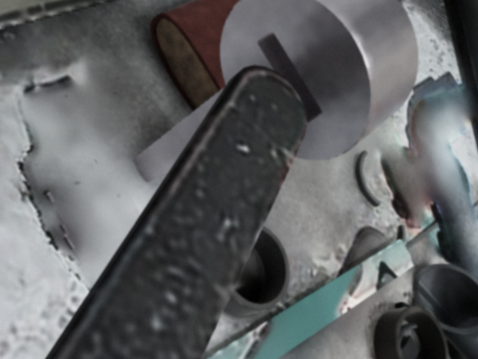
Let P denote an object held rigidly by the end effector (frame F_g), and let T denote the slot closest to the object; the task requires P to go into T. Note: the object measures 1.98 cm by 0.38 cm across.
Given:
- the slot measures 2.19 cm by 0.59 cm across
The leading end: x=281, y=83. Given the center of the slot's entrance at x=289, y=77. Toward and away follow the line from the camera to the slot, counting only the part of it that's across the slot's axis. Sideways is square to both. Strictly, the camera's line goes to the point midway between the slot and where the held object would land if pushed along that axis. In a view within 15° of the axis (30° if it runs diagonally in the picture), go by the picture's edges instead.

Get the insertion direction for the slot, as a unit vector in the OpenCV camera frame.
[0.61, -0.39, 0.69]

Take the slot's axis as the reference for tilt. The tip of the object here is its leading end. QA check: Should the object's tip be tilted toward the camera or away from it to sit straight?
The tip should be tilted 7° toward the camera.

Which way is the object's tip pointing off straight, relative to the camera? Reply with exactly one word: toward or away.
away

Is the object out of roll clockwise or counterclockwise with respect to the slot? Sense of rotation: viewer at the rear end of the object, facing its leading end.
counterclockwise

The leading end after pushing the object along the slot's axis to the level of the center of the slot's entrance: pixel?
x=289, y=78

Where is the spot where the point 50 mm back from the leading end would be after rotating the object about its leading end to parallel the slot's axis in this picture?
x=110, y=188

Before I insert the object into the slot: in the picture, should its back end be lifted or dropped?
Lifted

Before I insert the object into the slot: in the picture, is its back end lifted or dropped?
Dropped

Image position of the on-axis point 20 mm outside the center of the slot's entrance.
x=233, y=112

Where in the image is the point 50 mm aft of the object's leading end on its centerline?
x=188, y=249

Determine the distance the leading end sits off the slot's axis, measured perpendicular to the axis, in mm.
0.1 mm
